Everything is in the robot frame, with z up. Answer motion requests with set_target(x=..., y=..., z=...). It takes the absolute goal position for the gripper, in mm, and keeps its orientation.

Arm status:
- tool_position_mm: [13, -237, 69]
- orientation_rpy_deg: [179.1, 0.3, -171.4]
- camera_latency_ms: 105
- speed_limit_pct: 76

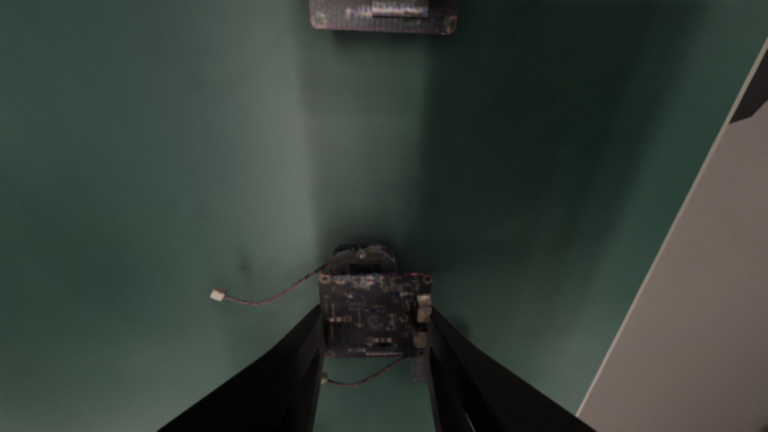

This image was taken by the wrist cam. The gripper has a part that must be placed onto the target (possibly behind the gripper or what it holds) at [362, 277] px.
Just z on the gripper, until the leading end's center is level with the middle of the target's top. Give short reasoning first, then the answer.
Now at [13, -237, 69]
Move by [0, 0, -11]
x: 13 + 0 = 13
y: -237 + 0 = -237
z: 69 - 11 = 58
So: set_target(x=13, y=-237, z=58)

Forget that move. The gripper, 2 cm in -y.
set_target(x=13, y=-257, z=69)
